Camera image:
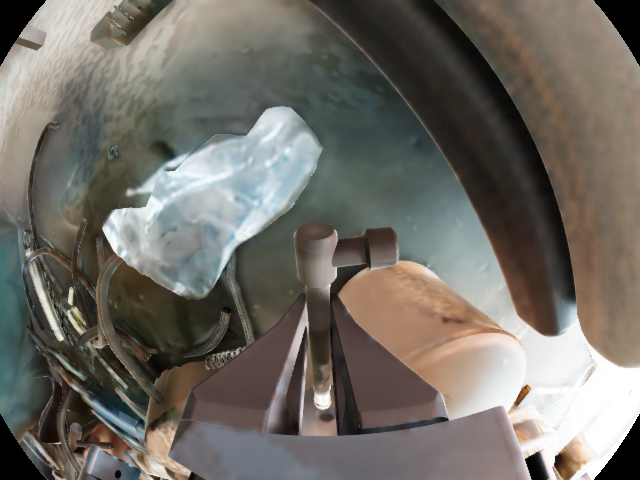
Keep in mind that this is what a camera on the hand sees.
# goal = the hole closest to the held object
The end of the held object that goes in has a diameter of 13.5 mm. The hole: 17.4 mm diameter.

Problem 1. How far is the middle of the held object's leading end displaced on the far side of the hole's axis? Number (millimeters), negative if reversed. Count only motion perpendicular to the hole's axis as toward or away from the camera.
0.1
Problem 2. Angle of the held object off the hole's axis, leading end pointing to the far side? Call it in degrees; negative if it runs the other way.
0
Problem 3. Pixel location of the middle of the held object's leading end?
[322, 402]
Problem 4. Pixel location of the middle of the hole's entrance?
[326, 413]
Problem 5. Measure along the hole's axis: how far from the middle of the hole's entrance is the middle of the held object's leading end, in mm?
Can't tell exactly at this size: roughly 7 to 32 mm. A closer look would settle it.
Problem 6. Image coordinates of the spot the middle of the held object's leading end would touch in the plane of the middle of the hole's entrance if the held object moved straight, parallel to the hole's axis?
[323, 412]
